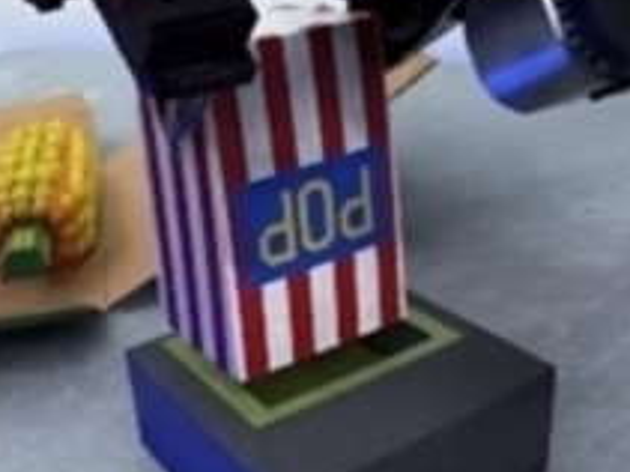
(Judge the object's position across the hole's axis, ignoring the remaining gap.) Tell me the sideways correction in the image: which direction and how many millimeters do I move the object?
Right, 9 mm

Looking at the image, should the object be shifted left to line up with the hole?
No
